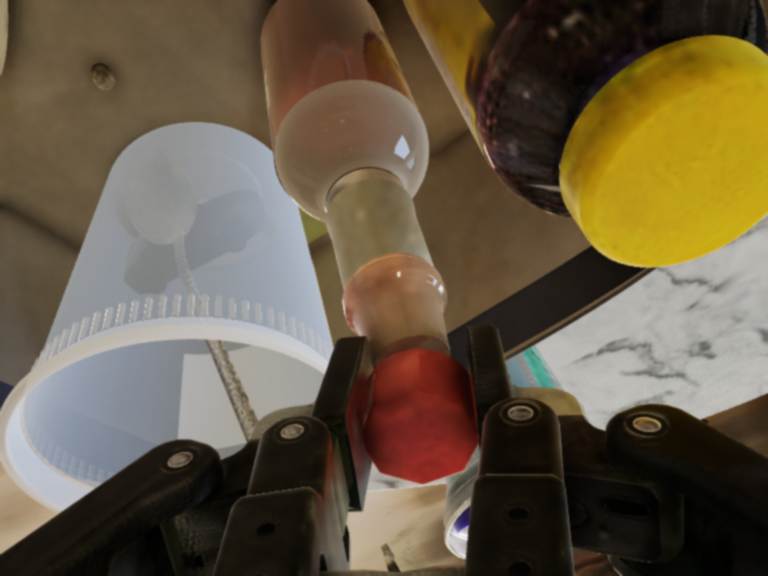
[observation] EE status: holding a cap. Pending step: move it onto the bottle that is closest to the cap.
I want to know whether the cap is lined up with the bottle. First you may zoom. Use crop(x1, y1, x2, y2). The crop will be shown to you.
crop(310, 290, 500, 480)
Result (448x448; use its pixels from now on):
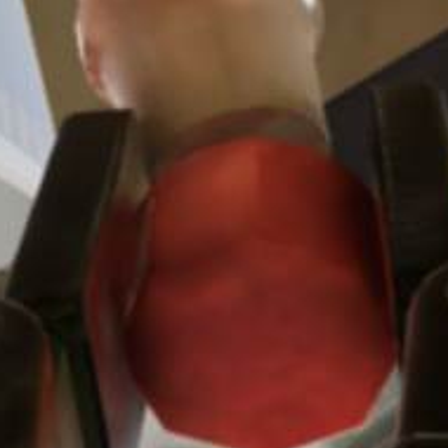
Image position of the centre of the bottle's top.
(241, 170)
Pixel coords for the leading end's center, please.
(258, 246)
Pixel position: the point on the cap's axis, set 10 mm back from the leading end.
(258, 318)
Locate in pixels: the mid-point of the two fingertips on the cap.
(257, 186)
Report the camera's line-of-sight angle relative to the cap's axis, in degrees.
39°
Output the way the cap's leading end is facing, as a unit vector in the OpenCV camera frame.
[0.04, -0.50, 0.86]
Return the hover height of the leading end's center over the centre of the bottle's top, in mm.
9.6 mm
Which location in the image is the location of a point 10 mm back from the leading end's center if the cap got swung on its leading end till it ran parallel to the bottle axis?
(283, 335)
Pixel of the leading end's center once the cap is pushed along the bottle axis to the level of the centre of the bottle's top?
(236, 168)
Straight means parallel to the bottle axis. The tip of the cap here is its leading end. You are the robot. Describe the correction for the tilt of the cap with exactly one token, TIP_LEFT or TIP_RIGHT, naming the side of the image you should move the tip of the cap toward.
TIP_LEFT
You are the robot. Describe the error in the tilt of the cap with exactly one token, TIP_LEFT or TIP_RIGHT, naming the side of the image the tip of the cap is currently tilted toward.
TIP_RIGHT
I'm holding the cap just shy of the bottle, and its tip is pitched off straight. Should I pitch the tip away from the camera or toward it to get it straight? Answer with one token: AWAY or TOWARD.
TOWARD
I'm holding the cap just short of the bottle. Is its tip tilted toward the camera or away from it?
Away from the camera.
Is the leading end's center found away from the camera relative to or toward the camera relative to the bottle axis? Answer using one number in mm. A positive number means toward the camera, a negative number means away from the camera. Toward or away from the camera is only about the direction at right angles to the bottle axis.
0.4
